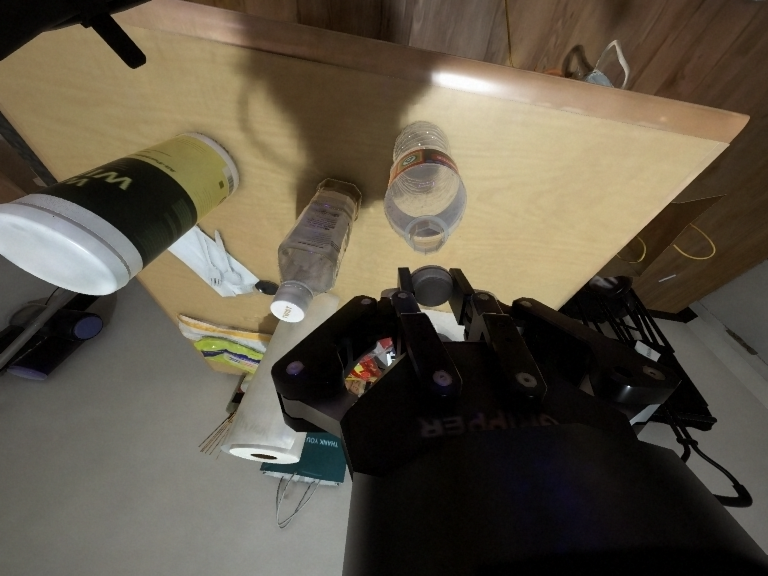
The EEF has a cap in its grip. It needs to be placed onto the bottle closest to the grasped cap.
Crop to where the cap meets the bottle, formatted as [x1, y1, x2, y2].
[340, 200, 470, 330]
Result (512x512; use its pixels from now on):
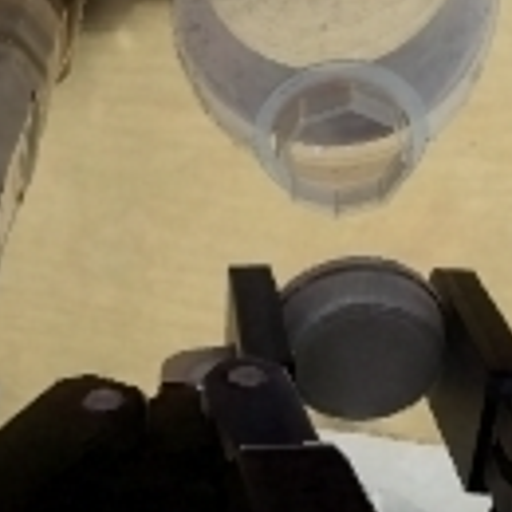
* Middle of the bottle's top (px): (344, 164)
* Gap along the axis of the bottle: 24.3 mm
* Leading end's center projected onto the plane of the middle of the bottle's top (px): (346, 235)
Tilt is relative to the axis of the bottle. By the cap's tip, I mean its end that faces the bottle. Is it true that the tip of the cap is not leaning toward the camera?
Yes
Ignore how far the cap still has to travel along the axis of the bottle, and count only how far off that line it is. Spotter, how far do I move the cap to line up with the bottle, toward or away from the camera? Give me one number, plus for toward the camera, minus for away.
+15.7 mm
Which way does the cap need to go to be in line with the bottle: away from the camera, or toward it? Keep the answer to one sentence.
It needs to go toward the camera.
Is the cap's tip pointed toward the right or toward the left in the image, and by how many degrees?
Toward the left, 6°
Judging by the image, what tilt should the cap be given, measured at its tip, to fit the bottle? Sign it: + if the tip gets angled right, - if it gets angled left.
6°
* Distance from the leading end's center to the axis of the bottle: 15.7 mm
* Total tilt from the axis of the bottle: 10 degrees
